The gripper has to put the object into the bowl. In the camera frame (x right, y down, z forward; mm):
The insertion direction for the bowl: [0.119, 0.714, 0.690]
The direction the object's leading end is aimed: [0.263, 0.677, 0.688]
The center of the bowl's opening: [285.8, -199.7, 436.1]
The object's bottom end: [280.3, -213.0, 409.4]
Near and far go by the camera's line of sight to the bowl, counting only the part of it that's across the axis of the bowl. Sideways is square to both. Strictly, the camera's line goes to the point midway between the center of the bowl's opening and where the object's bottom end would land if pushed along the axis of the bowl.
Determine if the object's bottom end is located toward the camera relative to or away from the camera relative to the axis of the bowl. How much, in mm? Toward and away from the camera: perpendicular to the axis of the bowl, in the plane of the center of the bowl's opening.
Toward, 10 mm

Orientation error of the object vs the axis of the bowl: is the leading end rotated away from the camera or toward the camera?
Away

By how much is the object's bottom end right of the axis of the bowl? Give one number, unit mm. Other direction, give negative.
+3

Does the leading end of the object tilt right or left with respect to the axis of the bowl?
Right
